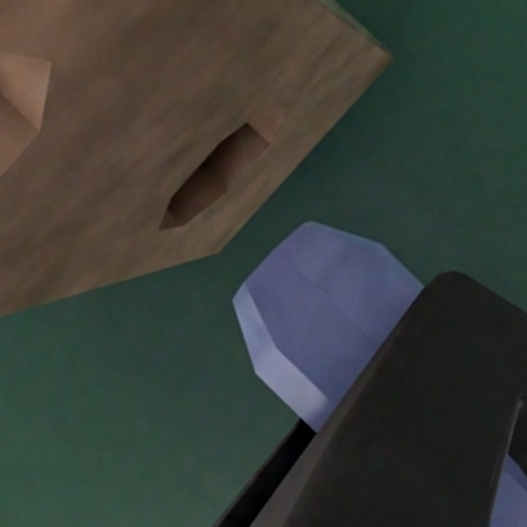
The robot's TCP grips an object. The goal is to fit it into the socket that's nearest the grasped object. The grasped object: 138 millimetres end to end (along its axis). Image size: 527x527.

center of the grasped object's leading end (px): (272, 259)
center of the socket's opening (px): (224, 168)
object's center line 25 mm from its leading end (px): (476, 461)
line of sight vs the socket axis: 77.0°
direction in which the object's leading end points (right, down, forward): [-0.72, -0.68, 0.13]
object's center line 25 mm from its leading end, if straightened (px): (477, 461)
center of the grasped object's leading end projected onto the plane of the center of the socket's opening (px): (182, 171)
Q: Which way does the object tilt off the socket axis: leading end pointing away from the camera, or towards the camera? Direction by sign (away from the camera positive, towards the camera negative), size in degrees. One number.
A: -1.2
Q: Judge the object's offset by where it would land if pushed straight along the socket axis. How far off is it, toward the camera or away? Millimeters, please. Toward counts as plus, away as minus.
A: +11.4 mm
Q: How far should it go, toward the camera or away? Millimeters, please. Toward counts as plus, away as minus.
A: -11.4 mm
